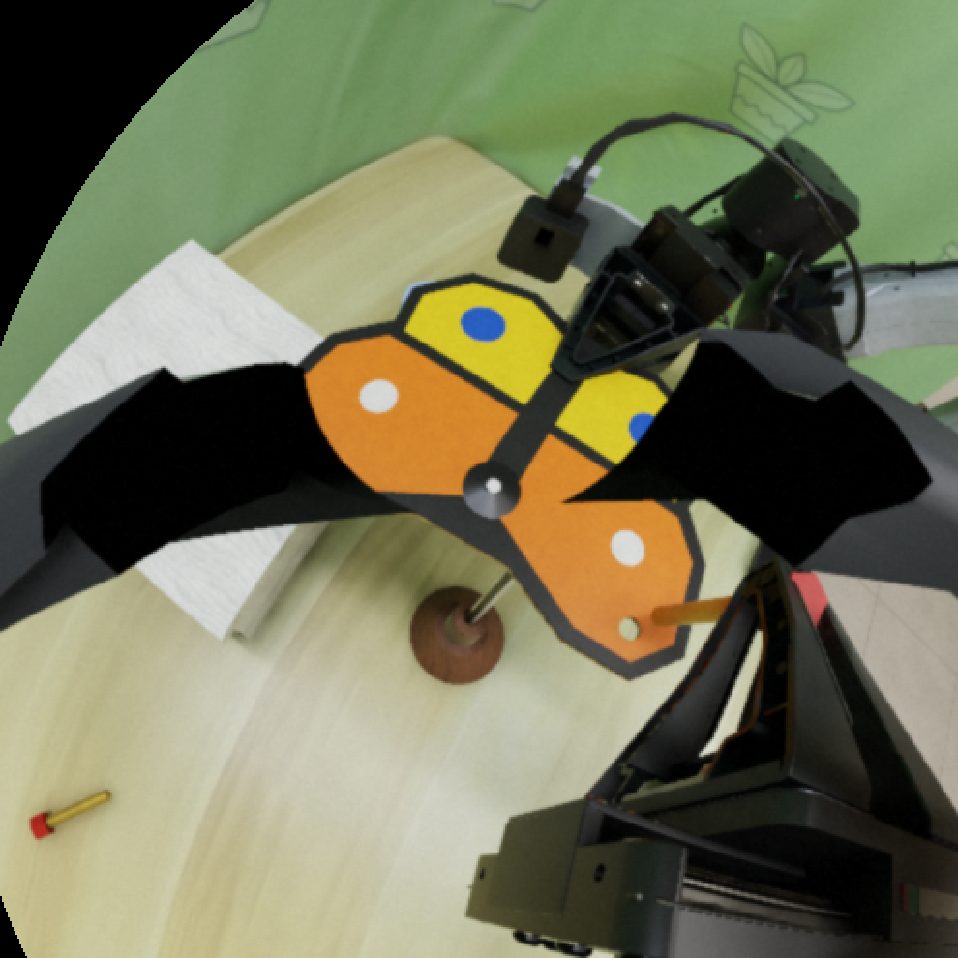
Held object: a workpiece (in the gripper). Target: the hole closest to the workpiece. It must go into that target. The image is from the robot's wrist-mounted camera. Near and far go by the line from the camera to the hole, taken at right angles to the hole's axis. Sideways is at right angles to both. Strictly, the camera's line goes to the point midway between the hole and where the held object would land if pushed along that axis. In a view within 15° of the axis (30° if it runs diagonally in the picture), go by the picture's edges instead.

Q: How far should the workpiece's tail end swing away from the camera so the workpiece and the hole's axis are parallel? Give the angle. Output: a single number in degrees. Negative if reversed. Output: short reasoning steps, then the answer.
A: Leading end at [658, 616]
50 mm back along its center line: [734, 608]
If it were straight, that would be at [737, 581]
The difference has a component of 11.3 px toward the camera
At about 2.41 px/mm, that's 11.3 / 2.41 = 4.7 mm
Its tail end leans asin(4.7 / 50) = 5° that way, so its leading end points away from the camera
Final answer: 5
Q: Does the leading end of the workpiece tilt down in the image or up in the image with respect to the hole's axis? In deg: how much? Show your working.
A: Leading end at [658, 616]
50 mm back along its center line: [734, 608]
If it were straight, that would be at [737, 581]
The difference has a component of 23.3 px down in the image
At about 3.2 px/mm, that's 23.3 / 3.2 = 7.3 mm
Its tail end leans asin(7.3 / 50) = 8° that way, so its leading end points up in the image
Final answer: Up, 8°
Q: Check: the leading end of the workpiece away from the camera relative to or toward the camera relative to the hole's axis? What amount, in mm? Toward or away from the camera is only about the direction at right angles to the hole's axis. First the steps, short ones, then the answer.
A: Leading end at [658, 616], hole at [629, 628]
Gap along the axis ≈ 16.4 mm
Pushed straight in, it lands at [638, 625]
Its miss has a component of 9.1 px away from the camera
Scale that way ≈ 2.11 px/mm
Offset = 9.1 / 2.11 = 4.3 mm
Final answer: Away, 4.3 mm
